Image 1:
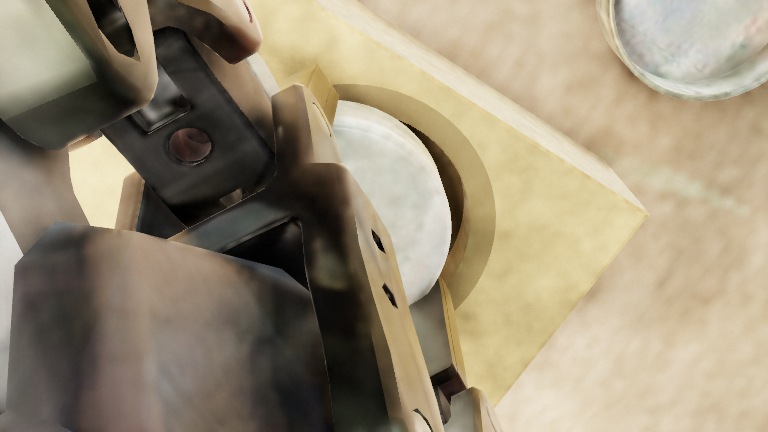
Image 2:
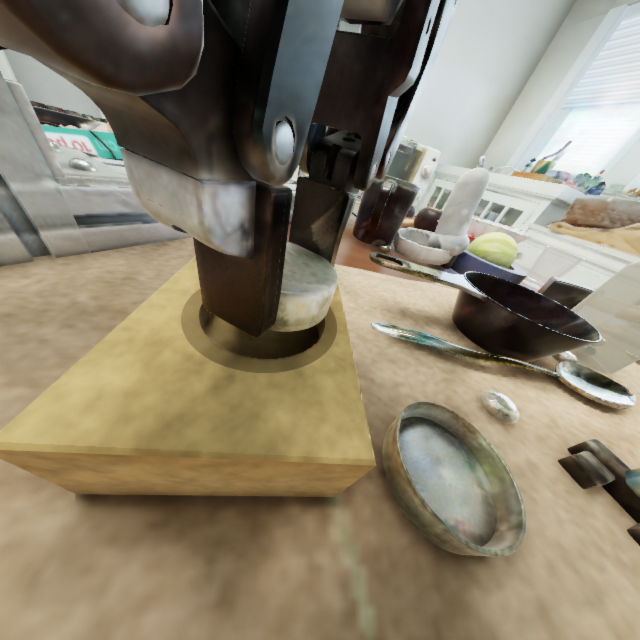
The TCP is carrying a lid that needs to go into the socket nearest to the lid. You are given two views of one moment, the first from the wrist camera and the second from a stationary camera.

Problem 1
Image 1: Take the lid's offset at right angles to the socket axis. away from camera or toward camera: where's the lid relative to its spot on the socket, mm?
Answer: toward camera, 6 mm
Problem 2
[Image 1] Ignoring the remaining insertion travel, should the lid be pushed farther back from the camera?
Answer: Yes.
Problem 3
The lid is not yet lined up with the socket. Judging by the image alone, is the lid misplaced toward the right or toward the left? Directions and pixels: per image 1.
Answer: Toward the left
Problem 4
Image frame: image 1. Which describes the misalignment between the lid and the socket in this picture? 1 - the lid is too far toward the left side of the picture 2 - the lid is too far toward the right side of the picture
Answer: 1
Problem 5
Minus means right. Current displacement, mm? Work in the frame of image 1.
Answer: 3 mm
